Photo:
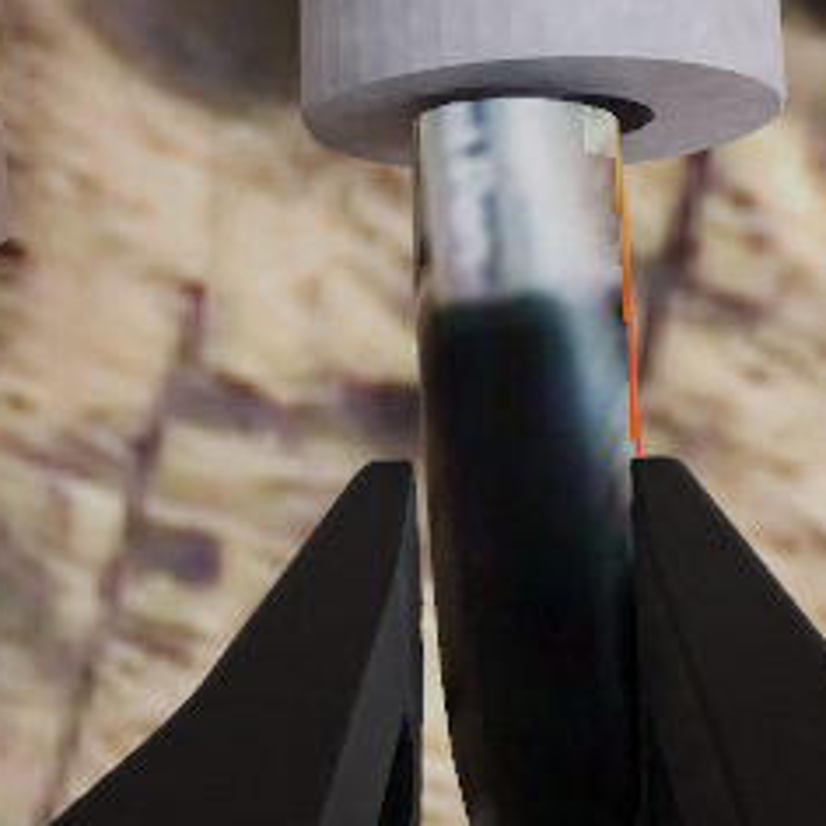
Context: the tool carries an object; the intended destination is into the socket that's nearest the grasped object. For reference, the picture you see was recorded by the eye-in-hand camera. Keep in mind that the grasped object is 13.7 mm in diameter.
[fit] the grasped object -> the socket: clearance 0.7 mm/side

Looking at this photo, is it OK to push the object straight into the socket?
Not yet. Move the object 1.8 mm right and 4.9 mm farther from the camera. Then guide it straight in.
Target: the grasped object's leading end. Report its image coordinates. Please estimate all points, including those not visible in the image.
(515, 119)
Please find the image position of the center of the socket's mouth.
(543, 121)
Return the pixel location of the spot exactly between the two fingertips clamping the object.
(523, 539)
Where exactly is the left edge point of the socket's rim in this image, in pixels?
(431, 126)
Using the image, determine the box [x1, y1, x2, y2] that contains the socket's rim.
[433, 93, 653, 146]
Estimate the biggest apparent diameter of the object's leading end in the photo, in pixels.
207 px
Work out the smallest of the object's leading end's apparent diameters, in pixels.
46 px
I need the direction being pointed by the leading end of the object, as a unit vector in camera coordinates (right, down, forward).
[-0.03, -0.97, 0.25]
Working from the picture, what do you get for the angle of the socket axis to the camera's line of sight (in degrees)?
76°
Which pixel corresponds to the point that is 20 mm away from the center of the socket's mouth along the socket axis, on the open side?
(558, 422)
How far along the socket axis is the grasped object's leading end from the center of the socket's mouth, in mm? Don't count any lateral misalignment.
1.0 mm
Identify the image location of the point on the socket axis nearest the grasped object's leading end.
(544, 135)
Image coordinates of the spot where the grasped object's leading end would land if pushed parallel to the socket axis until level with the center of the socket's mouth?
(514, 104)
